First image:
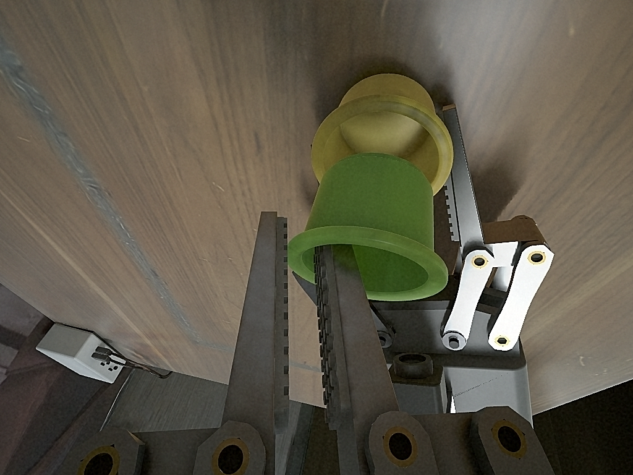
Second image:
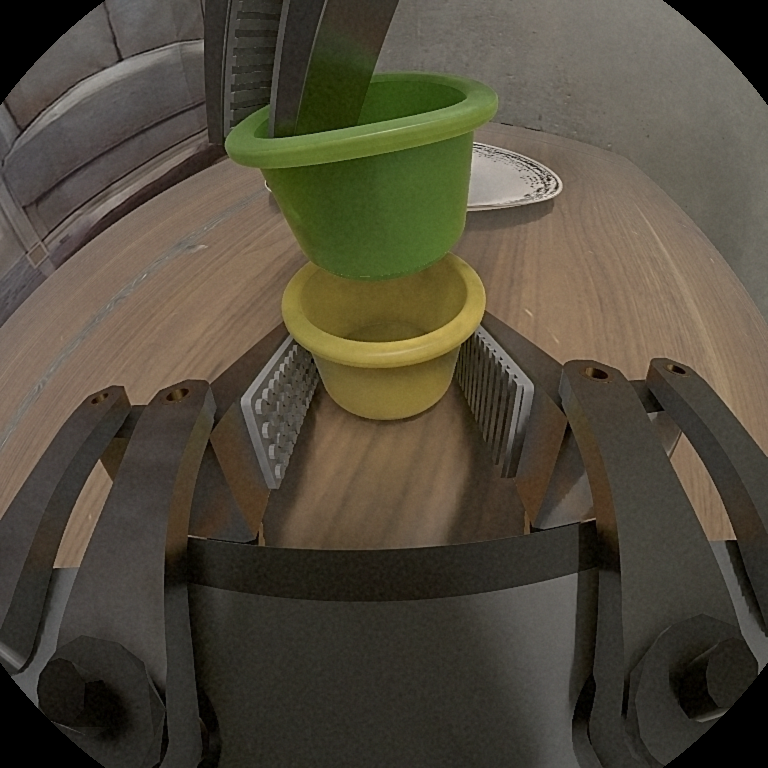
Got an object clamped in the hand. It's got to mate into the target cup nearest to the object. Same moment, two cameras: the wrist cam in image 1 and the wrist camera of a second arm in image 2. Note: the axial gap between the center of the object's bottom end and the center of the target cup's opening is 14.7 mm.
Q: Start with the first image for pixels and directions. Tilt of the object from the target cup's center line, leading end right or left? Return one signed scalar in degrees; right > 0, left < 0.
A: 1.0

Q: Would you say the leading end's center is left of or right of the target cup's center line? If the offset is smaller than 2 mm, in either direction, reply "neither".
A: neither

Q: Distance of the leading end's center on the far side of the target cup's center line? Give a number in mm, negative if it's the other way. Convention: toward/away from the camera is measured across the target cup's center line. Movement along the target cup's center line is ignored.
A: -2

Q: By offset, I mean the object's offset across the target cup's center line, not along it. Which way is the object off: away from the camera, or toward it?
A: toward

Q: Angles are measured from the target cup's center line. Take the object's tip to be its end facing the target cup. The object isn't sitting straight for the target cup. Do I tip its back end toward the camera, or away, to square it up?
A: Toward

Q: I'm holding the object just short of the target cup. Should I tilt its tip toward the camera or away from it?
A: Away from the camera.

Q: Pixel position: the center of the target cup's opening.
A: [378, 166]

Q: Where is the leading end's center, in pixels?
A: [375, 187]

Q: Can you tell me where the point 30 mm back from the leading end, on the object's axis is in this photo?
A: [363, 262]

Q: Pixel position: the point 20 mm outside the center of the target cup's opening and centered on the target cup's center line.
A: [373, 200]

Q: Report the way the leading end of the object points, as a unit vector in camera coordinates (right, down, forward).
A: [0.21, -0.88, 0.44]

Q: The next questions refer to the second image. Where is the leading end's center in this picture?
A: [382, 229]

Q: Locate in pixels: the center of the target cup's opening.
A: [382, 282]

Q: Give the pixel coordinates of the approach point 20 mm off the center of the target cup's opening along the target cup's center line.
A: [377, 212]

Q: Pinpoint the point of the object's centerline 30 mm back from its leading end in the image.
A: [359, 114]

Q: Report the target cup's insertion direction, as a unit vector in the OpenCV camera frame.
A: [0.05, 0.62, 0.79]

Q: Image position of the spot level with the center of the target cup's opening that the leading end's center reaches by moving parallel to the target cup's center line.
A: [385, 278]

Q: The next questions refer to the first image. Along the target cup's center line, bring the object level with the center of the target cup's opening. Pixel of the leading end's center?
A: [379, 162]

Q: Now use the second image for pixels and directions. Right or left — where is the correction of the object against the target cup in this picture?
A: Left
